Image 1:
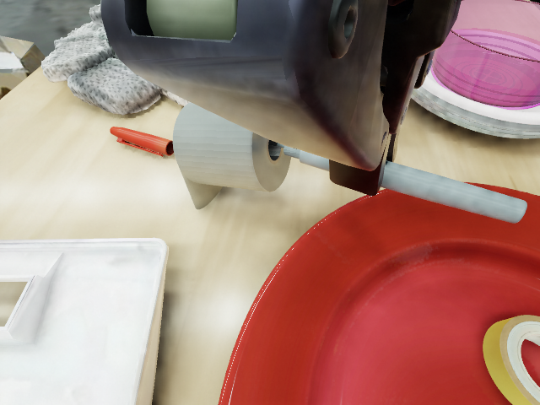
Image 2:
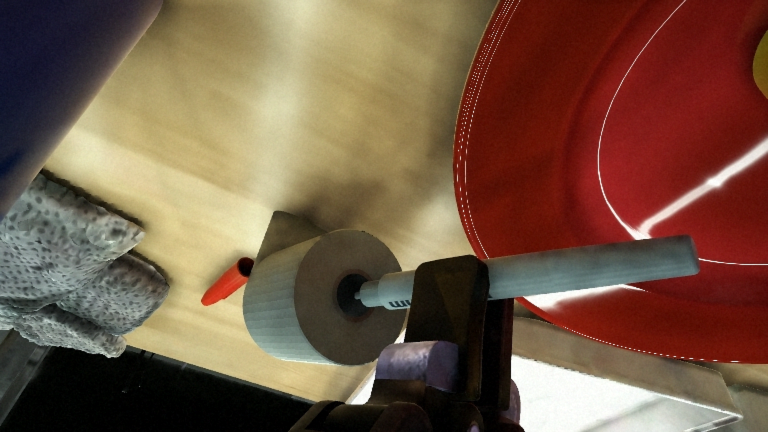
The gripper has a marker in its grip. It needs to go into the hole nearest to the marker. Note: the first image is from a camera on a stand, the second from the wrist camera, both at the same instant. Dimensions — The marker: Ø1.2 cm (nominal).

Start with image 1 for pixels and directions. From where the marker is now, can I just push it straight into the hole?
Not yet. Swing the marker's rear end 12° up in the image and 4° away from the camera, pivoting on its leading end. Then push it straight in.
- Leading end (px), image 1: (277, 143)
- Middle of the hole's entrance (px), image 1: (275, 145)
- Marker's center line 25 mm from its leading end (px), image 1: (320, 156)
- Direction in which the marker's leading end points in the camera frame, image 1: [-0.83, -0.33, 0.45]
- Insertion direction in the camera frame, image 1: [-0.89, -0.12, 0.44]
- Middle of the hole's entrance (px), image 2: (355, 295)
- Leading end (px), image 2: (354, 295)
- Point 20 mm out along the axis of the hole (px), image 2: (388, 290)
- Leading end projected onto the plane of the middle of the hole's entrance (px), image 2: (353, 296)
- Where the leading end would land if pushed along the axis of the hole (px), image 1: (275, 143)
